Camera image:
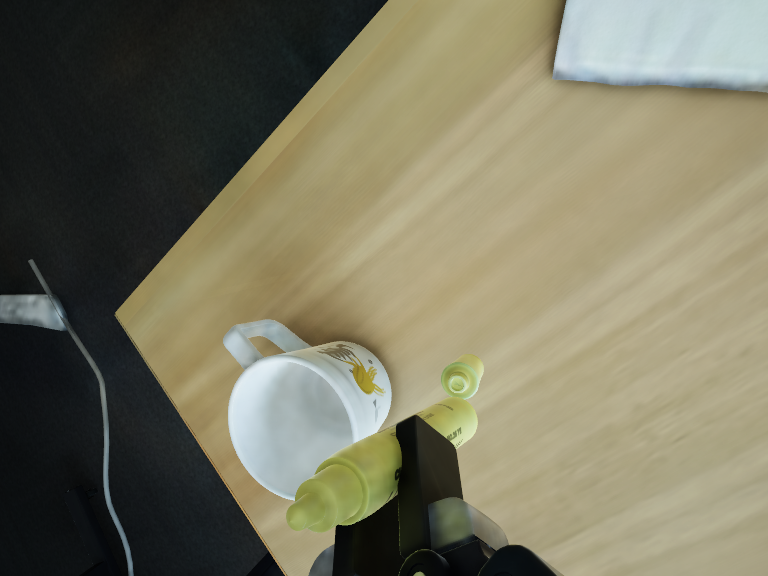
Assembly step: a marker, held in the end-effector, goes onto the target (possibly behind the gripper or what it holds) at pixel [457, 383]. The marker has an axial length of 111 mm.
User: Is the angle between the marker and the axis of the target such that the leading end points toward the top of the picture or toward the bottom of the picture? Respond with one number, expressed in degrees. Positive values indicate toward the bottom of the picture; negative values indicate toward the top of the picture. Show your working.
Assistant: Leading end at (456, 418)
50 mm back along its center line: (408, 448)
If it were straight, that would be at (420, 477)
The difference has a component of 24.9 px toward the top of the picture
At about 3.05 px/mm, that's 24.9 / 3.05 = 8.2 mm
Its tail end leans asin(8.2 / 50) = 9° that way, so its leading end points toward the bottom of the picture
Answer: 9

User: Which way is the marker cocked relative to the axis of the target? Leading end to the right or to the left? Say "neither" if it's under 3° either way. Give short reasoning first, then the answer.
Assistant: Leading end at (456, 418)
50 mm back along its center line: (408, 448)
If it were straight, that would be at (420, 477)
The difference has a component of 13.8 px to the left
At about 3.11 px/mm, that's 13.8 / 3.11 = 4.4 mm
Its tail end leans asin(4.4 / 50) = 5° that way, so its leading end points to the right
Answer: Right

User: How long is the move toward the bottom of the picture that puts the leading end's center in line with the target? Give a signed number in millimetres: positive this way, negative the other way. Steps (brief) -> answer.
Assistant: Leading end at (456, 418), target at (457, 383)
Gap along the axis ≈ 34.0 mm
Pushed straight on, it lands at (472, 392)
Its miss has a component of 7.7 px toward the bottom of the picture
Scale that way ≈ 2.04 px/mm
Offset = 7.7 / 2.04 = 3.8 mm
Answer: -3.8
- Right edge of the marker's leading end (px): (478, 422)
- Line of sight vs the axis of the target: 22°
